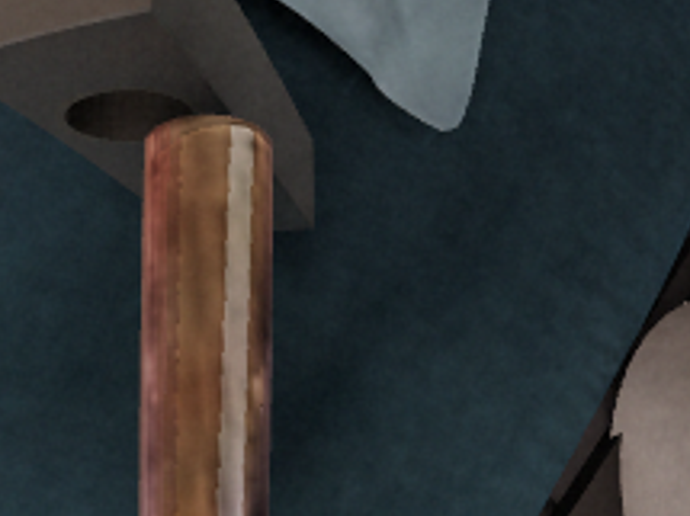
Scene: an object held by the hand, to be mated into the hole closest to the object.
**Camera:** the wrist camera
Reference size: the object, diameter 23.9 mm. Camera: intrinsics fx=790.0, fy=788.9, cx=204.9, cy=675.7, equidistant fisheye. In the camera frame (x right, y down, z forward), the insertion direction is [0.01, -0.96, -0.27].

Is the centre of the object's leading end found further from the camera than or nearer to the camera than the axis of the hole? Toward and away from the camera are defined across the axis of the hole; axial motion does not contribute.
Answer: nearer
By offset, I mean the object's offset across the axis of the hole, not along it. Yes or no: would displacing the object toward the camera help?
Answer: No
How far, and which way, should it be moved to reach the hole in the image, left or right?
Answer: 15.3 mm left
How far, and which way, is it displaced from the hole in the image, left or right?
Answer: 15.3 mm right
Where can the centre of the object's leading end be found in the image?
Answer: [208, 135]
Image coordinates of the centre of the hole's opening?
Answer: [129, 117]
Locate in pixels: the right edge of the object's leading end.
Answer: [270, 138]
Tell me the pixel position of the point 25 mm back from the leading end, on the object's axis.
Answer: [207, 254]
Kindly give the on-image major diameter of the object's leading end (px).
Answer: 125
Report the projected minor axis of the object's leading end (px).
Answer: 46
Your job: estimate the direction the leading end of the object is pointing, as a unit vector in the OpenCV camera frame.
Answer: [0.01, -0.96, -0.27]
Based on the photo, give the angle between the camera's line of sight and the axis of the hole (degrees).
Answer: 65.1
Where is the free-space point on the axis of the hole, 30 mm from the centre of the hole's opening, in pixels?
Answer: [126, 250]
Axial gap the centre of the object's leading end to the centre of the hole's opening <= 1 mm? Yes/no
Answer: no
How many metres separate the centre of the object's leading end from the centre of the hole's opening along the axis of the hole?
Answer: 0.0084 m
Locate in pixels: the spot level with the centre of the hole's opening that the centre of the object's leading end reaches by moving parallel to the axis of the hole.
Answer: [208, 98]
